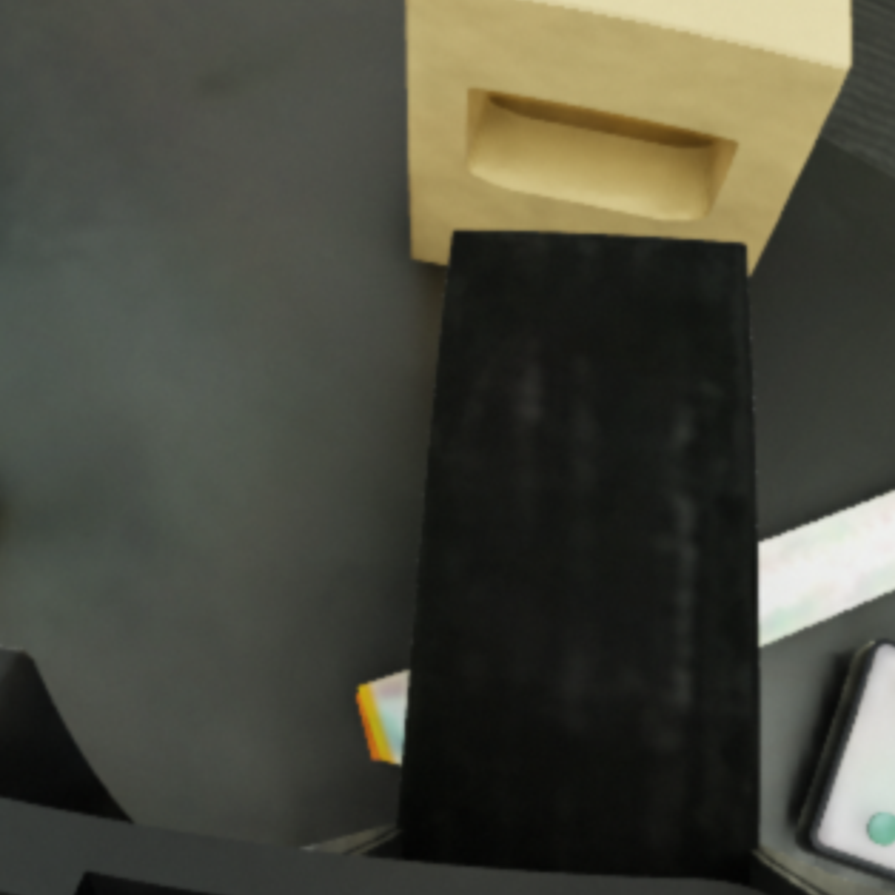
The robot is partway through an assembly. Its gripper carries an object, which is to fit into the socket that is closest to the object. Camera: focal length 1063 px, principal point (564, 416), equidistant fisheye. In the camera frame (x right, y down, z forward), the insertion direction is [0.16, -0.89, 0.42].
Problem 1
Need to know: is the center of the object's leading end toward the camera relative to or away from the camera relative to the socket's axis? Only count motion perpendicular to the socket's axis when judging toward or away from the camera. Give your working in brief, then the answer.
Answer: Leading end at (598, 275), socket at (594, 160)
Gap along the axis ≈ 33.7 mm
Pushed straight in, it lands at (622, 142)
Its miss has a component of 22.9 px toward the camera
Scale that way ≈ 2.99 px/mm
Offset = 22.9 / 2.99 = 7.7 mm
Final answer: Toward

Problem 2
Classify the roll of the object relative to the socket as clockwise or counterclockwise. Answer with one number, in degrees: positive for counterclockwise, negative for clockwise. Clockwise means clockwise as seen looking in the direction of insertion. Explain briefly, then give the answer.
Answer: Across its leading end, its midline runs from (459, 270) to (737, 281)
Matched to the socket, that would run from (458, 261) to (734, 290)
So it's rolled about 7° counterclockwise
Final answer: 7

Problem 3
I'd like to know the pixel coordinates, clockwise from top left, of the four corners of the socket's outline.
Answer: (467, 85), (740, 140), (705, 229), (463, 180)

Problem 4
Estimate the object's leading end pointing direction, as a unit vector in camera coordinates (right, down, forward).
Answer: [0.05, -0.90, 0.43]
